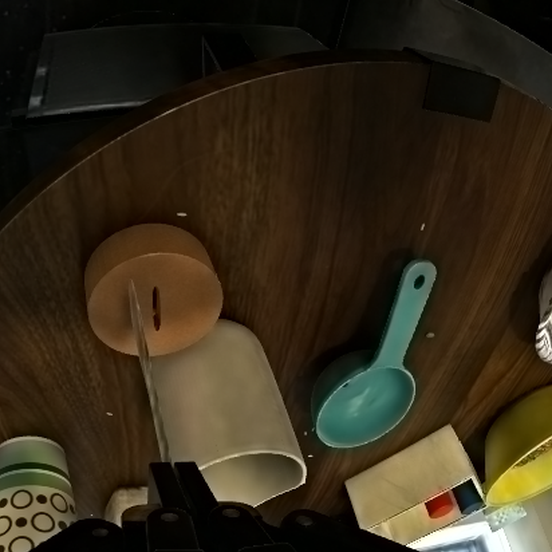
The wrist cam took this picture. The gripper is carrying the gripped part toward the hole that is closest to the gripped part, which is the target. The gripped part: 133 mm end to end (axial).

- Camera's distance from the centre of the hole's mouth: 27.2 cm
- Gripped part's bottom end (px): (133, 305)
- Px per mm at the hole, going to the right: 1.9
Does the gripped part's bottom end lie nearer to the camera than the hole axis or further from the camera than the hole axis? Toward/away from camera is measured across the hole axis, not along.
Nearer
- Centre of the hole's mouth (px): (156, 309)
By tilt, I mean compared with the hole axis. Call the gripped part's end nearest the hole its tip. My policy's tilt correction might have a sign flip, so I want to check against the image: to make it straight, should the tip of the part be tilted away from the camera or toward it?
The tip should be tilted toward the camera.
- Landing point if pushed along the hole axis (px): (131, 295)
